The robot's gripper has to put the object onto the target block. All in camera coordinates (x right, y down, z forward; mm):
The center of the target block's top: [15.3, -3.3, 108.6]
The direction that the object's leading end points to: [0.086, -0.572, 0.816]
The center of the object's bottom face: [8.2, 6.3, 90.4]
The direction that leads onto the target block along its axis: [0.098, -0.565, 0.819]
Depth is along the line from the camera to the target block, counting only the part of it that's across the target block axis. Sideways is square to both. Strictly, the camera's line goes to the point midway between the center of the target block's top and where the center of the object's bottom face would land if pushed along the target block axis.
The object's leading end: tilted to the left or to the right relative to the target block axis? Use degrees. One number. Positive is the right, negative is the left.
-1
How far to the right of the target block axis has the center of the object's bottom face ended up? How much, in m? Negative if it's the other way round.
-0.0050
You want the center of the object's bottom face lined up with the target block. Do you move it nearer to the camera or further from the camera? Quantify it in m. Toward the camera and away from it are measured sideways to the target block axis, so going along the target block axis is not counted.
0.0028 m further
